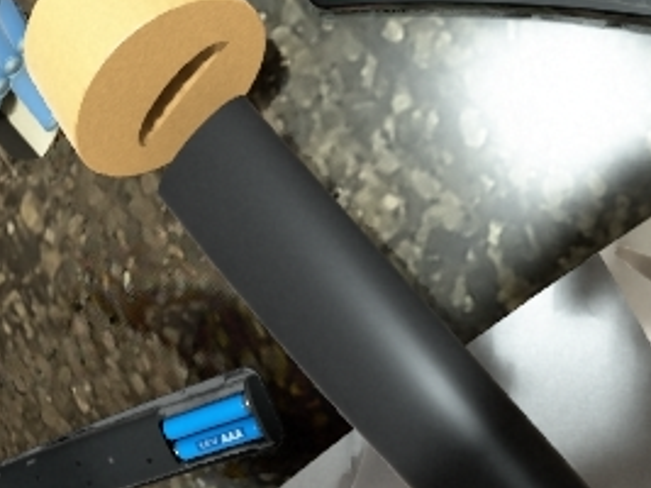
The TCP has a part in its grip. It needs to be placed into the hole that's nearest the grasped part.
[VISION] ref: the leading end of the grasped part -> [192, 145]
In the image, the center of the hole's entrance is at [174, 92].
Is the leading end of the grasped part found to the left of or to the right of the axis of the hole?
left

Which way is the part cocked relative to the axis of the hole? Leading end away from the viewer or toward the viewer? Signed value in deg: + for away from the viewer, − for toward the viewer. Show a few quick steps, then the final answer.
If it were straight, the part would be seen about 56° from end-on
It's seen about 60° from end-on
Its rear end leans 60 - 56 = 4° away from the viewer, so its leading end points toward the viewer
Final answer: -4
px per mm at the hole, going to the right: 3.6
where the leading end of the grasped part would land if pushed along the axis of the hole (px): [163, 108]
